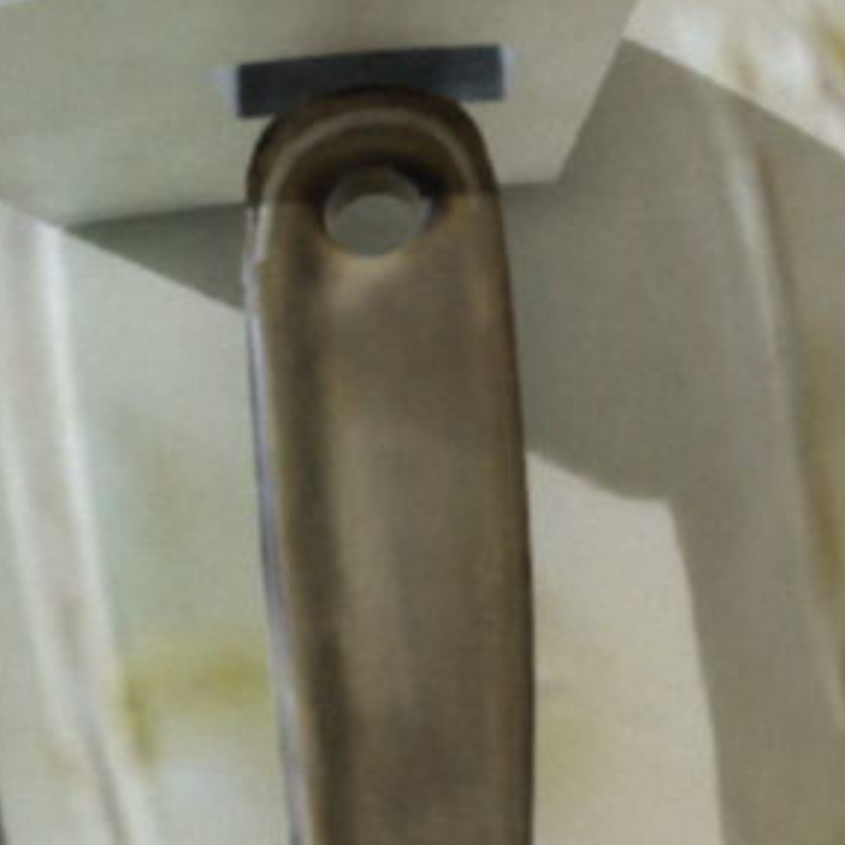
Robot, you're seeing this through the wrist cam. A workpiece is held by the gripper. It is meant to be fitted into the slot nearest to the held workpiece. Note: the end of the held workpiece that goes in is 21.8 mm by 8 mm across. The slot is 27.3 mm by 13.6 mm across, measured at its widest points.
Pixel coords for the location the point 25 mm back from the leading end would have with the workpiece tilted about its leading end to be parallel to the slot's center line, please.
x=379, y=363

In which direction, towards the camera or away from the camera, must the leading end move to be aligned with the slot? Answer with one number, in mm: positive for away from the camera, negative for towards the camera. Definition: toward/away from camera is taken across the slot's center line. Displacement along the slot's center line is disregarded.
+0.1

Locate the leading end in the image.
x=367, y=101

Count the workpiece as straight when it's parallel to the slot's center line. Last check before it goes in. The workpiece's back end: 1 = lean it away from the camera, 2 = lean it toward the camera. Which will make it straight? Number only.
1

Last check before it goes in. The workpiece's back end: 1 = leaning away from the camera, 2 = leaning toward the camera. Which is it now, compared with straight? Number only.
2

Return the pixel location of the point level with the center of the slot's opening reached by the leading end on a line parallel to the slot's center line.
x=366, y=81

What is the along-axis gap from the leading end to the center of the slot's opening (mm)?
2.2

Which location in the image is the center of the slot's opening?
x=364, y=81
